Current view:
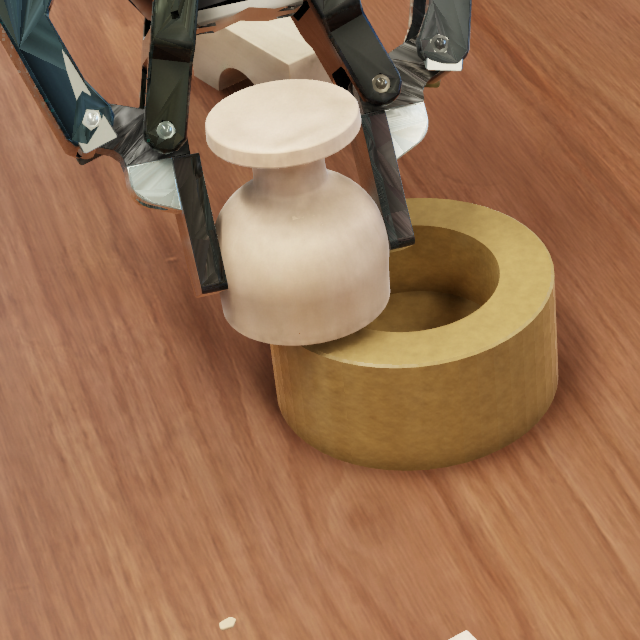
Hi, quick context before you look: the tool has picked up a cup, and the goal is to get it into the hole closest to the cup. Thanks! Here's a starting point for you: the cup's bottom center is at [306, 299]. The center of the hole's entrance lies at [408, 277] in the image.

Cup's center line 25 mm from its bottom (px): [296, 221]
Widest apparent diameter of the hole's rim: 183 px
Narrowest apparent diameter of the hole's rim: 105 px
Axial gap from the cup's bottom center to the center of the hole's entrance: 2.5 mm
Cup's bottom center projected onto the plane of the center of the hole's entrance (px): [307, 306]
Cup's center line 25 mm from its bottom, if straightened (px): [297, 223]
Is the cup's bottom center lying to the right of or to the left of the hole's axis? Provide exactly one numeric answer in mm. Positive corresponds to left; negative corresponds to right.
28.5
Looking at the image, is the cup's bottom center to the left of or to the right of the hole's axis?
Left
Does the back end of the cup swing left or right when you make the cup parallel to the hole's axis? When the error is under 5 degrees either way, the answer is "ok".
ok
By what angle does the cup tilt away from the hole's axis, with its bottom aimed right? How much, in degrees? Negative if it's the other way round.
1
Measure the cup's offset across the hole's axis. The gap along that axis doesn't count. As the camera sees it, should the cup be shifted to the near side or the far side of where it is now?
the far side
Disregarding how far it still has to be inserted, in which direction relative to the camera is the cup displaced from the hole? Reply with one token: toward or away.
toward
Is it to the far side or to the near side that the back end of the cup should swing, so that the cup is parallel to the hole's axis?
Near side
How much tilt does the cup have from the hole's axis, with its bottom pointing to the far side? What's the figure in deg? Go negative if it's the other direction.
-3
